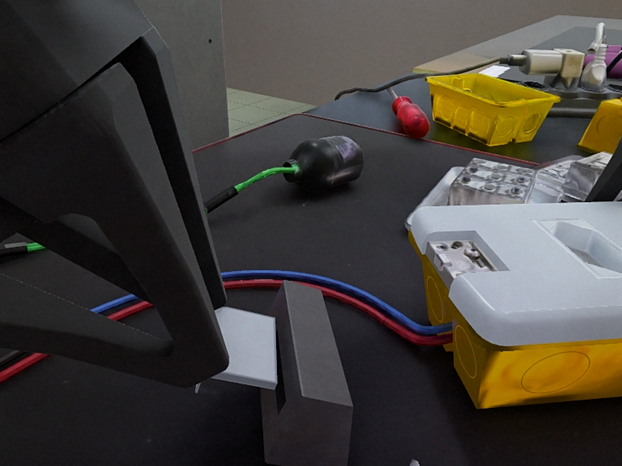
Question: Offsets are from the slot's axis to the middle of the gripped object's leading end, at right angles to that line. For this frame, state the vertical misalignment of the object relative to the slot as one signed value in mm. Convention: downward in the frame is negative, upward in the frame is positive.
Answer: +5.0 mm
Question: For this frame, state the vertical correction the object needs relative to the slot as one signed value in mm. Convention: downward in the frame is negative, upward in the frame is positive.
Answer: -5.0 mm
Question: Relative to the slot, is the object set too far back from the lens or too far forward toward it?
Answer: Too far forward toward the lens, 5.6 mm.
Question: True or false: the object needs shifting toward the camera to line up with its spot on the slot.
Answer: False
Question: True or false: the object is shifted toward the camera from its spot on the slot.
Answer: True
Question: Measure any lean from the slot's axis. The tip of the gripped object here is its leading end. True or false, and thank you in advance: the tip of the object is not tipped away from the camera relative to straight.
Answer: True
